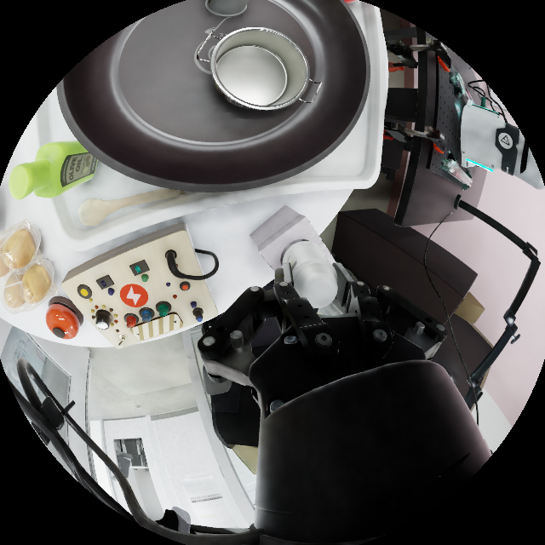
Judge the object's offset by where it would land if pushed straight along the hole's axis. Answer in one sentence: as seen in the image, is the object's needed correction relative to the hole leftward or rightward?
Its needed correction is rightward.
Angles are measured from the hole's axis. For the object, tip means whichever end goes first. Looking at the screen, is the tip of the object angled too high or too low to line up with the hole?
Too low
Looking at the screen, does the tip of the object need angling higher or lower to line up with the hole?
Higher
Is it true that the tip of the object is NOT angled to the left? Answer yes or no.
yes
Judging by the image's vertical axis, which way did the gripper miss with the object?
Up
